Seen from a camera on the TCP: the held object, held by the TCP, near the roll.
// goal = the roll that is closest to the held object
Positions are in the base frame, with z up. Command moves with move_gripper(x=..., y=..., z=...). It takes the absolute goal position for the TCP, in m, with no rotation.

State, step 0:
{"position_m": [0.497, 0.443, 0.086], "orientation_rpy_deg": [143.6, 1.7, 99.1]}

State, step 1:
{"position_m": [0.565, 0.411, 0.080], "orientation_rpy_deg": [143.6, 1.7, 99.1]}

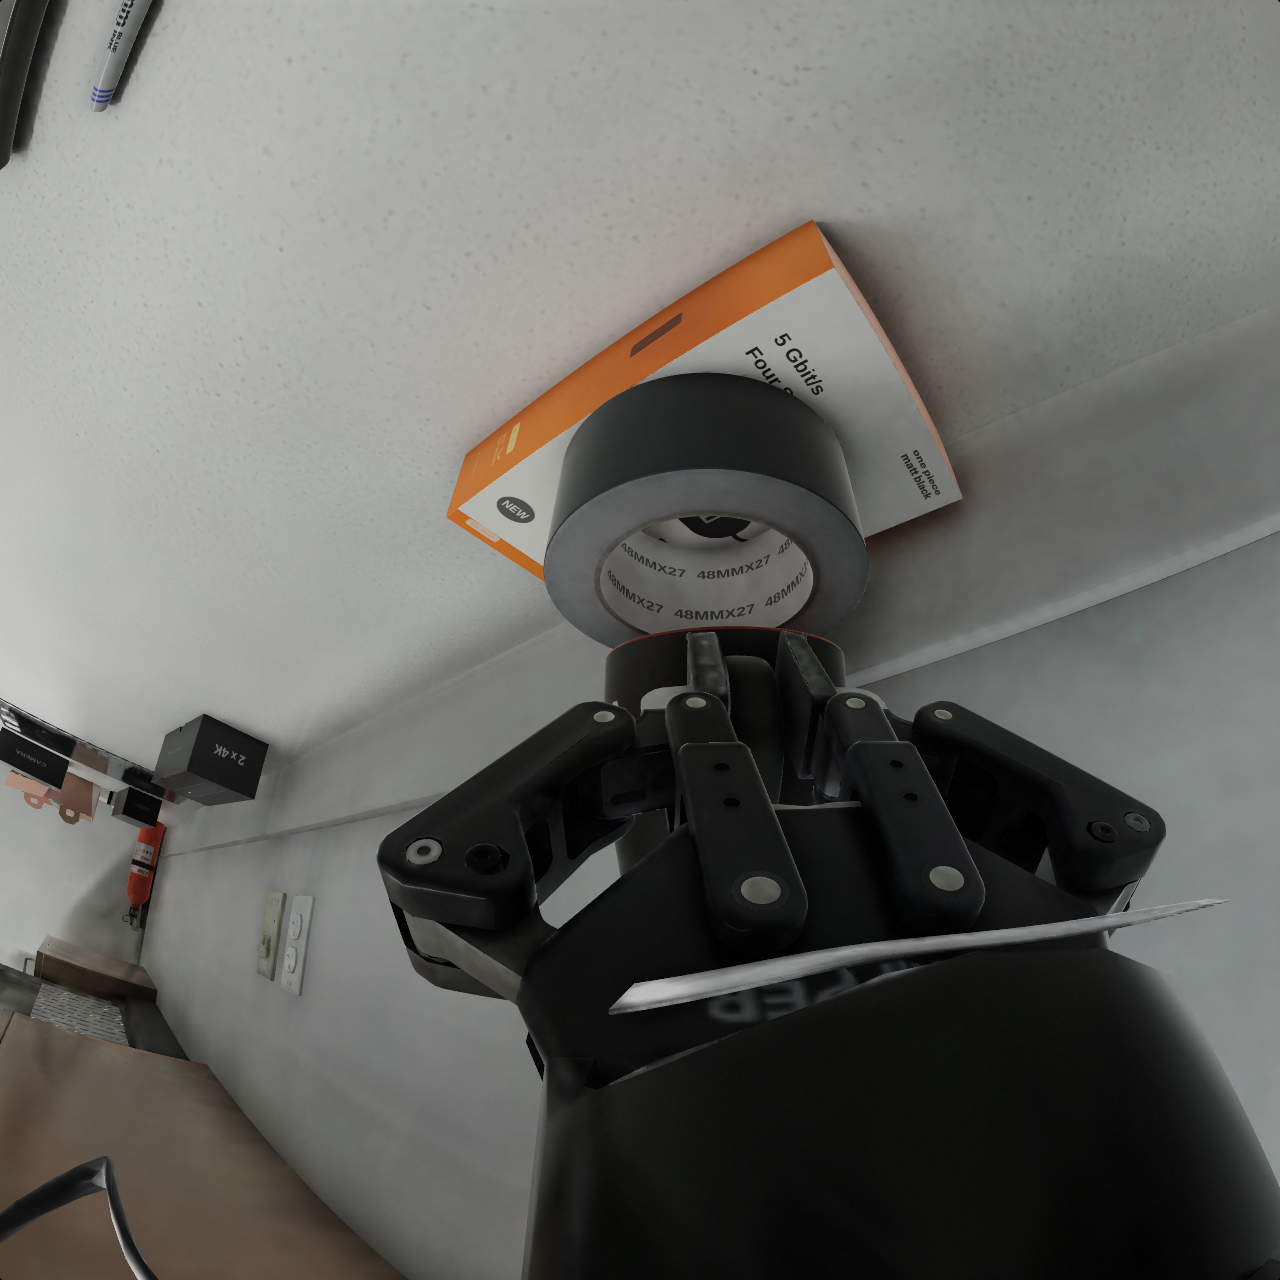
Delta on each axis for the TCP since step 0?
[0.068, -0.032, -0.006]
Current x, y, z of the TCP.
[0.565, 0.411, 0.080]
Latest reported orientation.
[143.6, 1.7, 99.1]
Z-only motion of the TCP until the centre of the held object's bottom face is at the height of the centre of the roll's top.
move_gripper(x=0.565, y=0.411, z=0.061)
